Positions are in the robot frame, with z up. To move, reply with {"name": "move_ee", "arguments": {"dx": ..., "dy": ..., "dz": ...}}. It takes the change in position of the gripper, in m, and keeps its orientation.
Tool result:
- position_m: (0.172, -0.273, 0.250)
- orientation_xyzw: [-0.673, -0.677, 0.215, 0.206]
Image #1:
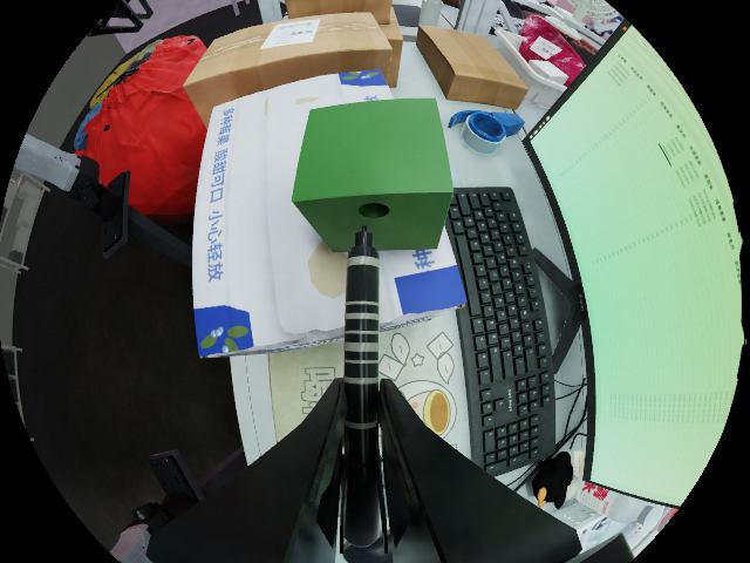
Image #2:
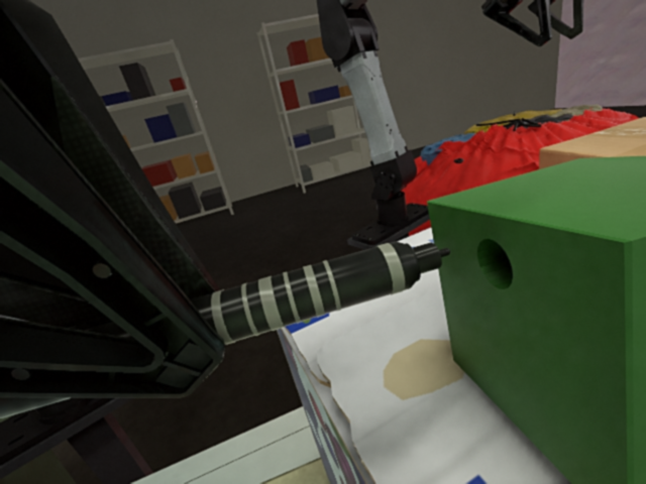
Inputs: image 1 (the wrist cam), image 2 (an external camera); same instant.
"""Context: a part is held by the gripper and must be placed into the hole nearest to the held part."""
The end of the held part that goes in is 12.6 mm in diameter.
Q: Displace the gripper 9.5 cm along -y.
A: {"name": "move_ee", "arguments": {"dx": 0.000, "dy": -0.095, "dz": 0.000}}
